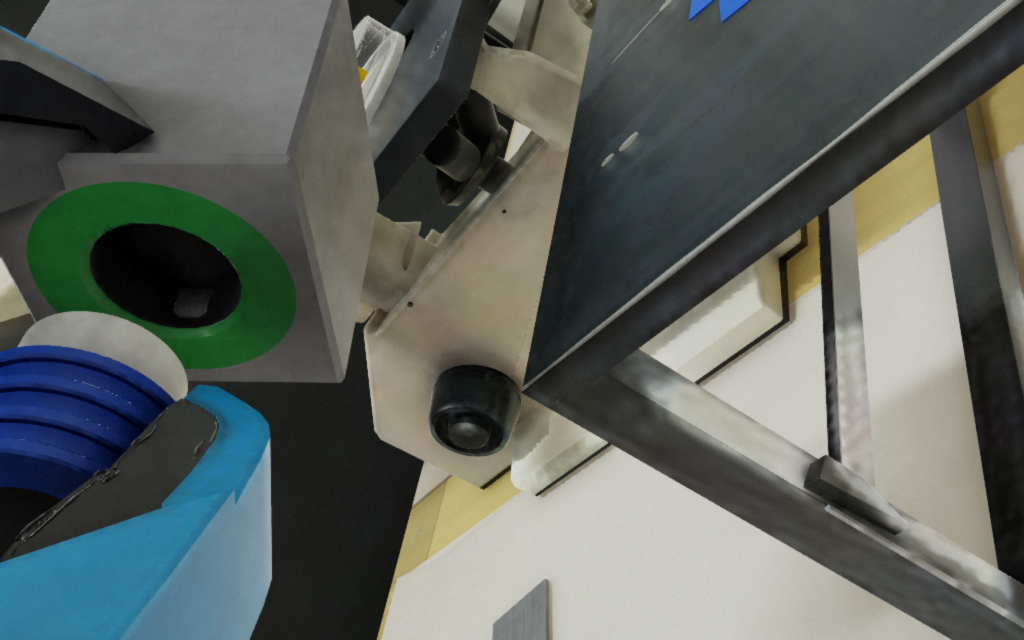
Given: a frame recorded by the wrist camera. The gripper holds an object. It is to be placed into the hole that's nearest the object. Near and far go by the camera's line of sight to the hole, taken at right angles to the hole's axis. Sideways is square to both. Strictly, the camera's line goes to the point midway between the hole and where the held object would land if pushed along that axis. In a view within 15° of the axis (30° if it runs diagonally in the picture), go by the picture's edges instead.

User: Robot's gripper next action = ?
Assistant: Tilt the object's rear end 3 degrees right and 5 degrees away from the camera, pivoting on its leading end. Shift the object 5 mm right and 5 mm away from the camera. Then guide it straight in.
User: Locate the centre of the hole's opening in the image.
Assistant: (163, 283)
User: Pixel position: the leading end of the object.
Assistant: (106, 369)
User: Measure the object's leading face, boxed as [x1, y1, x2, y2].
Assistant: [21, 308, 188, 424]
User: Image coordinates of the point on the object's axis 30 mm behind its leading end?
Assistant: (51, 490)
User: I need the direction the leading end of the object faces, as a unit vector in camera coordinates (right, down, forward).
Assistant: [0.03, -0.67, 0.74]
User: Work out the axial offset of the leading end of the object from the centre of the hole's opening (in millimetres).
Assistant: 31 mm
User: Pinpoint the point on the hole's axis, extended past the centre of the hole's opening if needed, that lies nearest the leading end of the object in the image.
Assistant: (124, 391)
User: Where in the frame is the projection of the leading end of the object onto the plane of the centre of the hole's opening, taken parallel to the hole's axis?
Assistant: (147, 260)
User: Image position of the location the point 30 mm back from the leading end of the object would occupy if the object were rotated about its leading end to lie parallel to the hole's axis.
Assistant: (56, 499)
